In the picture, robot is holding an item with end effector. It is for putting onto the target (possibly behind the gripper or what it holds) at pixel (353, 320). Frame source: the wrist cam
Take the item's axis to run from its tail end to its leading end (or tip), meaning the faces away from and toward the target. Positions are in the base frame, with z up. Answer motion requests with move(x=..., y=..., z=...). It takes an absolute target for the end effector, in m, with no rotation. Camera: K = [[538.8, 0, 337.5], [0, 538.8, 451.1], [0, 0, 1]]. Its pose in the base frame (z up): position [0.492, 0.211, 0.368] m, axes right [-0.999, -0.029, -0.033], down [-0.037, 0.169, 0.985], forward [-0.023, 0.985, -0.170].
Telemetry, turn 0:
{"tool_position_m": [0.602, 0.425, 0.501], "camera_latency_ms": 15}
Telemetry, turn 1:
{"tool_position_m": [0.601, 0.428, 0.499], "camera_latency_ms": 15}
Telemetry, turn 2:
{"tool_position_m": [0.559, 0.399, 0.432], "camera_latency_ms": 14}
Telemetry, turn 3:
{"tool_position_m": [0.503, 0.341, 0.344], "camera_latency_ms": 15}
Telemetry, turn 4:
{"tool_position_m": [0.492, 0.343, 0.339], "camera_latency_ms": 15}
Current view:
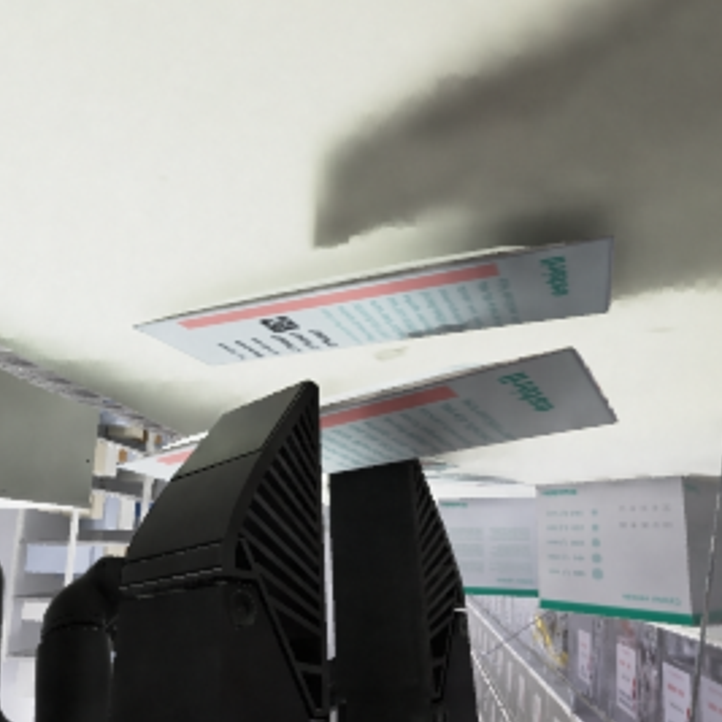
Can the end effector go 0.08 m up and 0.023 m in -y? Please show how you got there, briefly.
Now at [0.492, 0.343, 0.339]
Move by [0.000, -0.023, 0.080]
x: 0.492 + 0.000 = 0.492
y: 0.343 - 0.023 = 0.320
z: 0.339 + 0.080 = 0.419
Final answer: move(x=0.492, y=0.320, z=0.419)

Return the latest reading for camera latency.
15 ms

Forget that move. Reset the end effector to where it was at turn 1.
move(x=0.601, y=0.428, z=0.499)
